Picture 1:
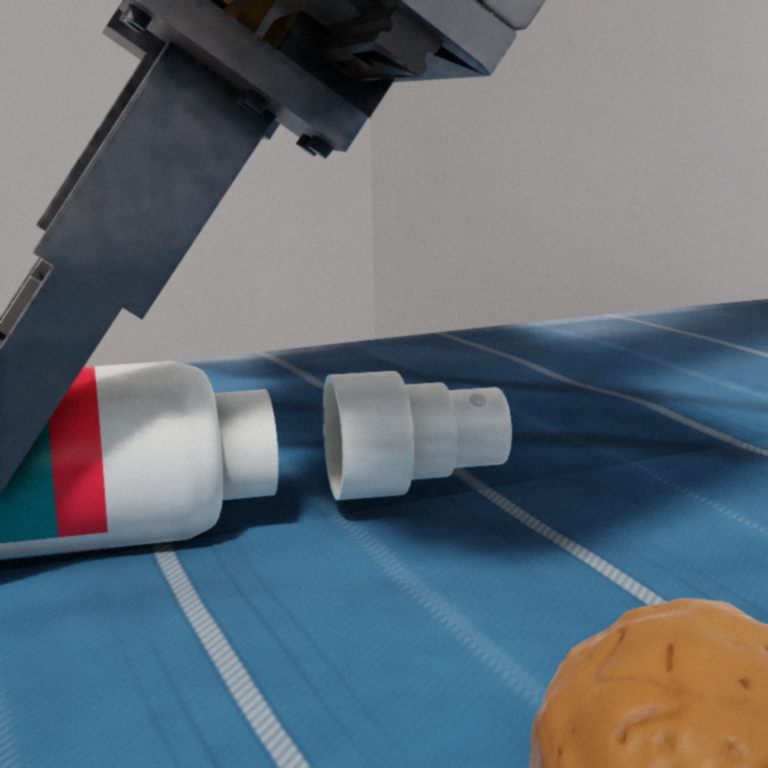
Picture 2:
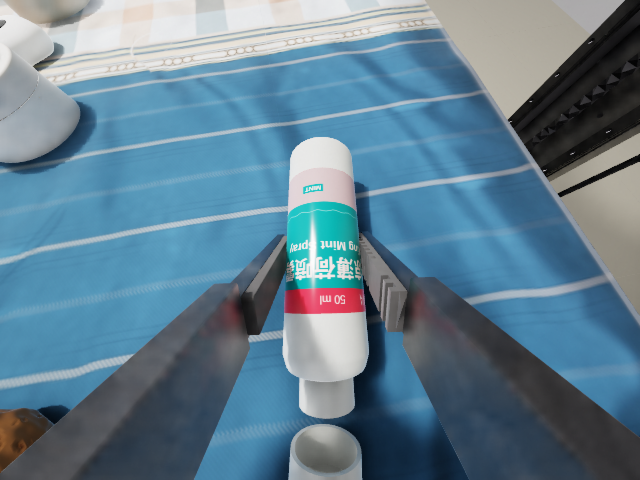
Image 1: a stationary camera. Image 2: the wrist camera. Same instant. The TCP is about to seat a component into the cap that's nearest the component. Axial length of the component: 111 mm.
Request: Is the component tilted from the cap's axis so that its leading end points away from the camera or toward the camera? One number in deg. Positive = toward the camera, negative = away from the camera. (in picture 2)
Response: 0
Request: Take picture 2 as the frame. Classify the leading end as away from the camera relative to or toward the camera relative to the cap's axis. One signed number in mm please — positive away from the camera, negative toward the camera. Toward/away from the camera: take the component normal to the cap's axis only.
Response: 0.1
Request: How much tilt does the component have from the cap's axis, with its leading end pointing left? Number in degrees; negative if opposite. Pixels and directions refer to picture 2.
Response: -3
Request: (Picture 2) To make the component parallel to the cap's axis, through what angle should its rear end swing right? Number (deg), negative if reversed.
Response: 3
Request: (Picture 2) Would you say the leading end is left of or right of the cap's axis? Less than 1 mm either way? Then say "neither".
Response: neither
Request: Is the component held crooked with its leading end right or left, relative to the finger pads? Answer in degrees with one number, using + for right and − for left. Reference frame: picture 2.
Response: 0
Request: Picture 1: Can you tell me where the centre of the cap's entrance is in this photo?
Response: (332, 437)
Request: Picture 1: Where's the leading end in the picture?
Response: (269, 442)
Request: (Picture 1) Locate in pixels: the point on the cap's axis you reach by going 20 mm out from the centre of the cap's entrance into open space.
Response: (229, 444)
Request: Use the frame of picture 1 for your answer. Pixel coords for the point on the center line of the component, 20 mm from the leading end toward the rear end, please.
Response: (164, 451)
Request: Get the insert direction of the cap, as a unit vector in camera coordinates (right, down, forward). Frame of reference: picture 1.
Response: [0.98, -0.06, 0.19]
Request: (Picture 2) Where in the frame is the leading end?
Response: (326, 402)
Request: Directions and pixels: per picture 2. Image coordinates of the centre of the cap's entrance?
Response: (325, 445)
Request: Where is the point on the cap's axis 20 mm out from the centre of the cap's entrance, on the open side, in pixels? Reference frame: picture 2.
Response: (327, 378)
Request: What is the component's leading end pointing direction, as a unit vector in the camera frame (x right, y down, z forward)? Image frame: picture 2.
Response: [0.02, 0.95, -0.32]
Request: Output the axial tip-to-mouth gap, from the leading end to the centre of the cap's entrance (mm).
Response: 12.4
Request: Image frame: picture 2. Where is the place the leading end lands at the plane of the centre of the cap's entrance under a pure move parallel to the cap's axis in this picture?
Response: (326, 445)
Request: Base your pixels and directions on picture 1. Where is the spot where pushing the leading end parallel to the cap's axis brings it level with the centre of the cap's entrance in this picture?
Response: (332, 437)
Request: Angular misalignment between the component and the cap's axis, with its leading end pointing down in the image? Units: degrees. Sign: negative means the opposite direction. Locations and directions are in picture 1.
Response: -1
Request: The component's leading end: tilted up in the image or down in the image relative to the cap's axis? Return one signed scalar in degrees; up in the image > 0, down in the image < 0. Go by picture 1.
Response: 1
